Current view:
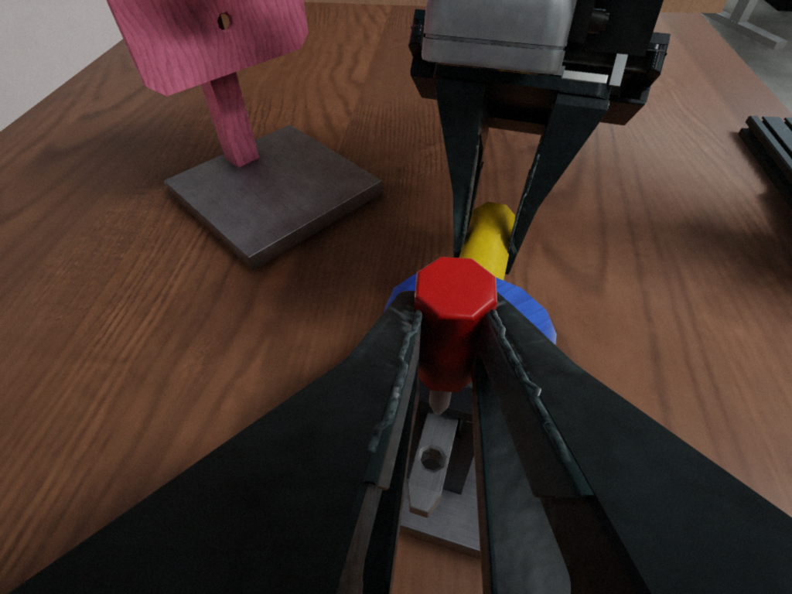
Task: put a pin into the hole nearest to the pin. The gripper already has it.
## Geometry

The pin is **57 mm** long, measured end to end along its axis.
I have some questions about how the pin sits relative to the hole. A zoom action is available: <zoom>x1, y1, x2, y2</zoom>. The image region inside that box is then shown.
<zoom>340, 320, 500, 480</zoom>
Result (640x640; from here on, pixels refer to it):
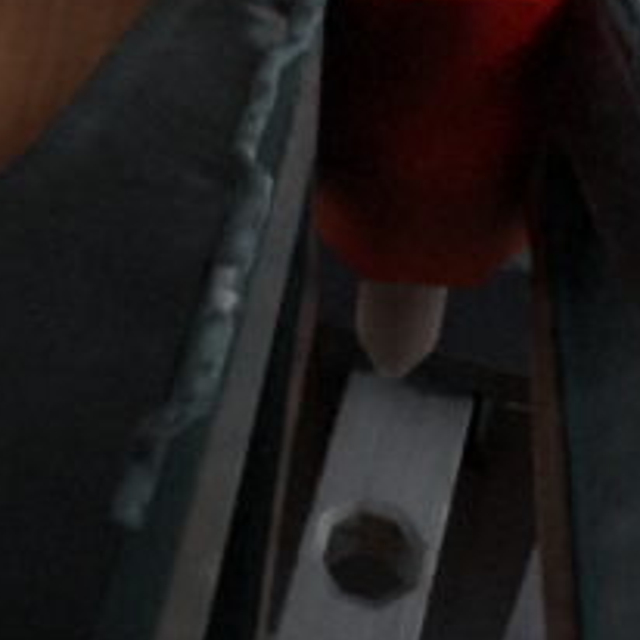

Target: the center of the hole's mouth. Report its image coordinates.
(368, 550)

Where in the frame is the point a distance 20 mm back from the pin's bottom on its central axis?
(411, 231)

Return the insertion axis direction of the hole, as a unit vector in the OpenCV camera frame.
[0.01, 0.65, 0.76]

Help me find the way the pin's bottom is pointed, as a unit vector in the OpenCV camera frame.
[0.01, 0.61, 0.79]

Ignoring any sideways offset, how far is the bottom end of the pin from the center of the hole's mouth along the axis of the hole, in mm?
28 mm

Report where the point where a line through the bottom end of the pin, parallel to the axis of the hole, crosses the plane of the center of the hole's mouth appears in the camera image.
(370, 517)

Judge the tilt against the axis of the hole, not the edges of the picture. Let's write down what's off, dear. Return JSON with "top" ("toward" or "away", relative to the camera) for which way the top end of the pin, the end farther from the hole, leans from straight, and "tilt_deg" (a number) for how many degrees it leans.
{"top": "toward", "tilt_deg": 3}

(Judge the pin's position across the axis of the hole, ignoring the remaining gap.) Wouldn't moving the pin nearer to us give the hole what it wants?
Yes

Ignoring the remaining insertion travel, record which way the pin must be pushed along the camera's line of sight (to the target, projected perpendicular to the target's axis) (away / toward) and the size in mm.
Toward, 3 mm

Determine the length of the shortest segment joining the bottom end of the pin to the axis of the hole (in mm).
3
